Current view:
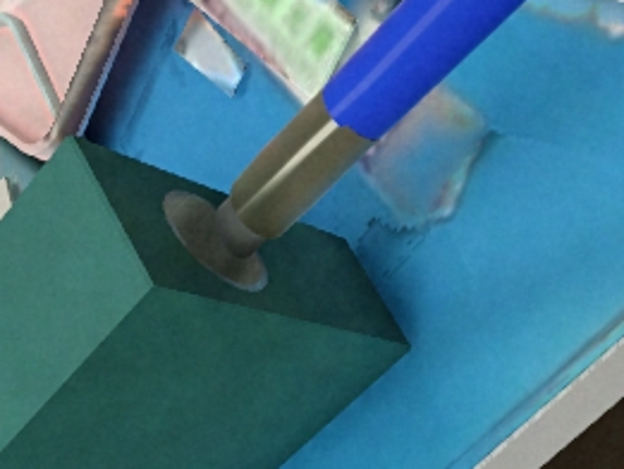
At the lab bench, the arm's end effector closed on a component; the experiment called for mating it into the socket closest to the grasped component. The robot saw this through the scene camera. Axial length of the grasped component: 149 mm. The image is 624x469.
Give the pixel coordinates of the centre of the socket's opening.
[217, 240]
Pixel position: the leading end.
[234, 232]
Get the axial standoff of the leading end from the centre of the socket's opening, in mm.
2 mm
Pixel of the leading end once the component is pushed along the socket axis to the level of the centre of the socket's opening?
[226, 240]
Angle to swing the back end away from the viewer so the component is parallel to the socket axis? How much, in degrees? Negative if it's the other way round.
18
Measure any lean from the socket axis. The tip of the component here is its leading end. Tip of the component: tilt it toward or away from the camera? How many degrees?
Toward, 18°
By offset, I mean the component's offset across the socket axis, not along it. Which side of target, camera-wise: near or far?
Far.
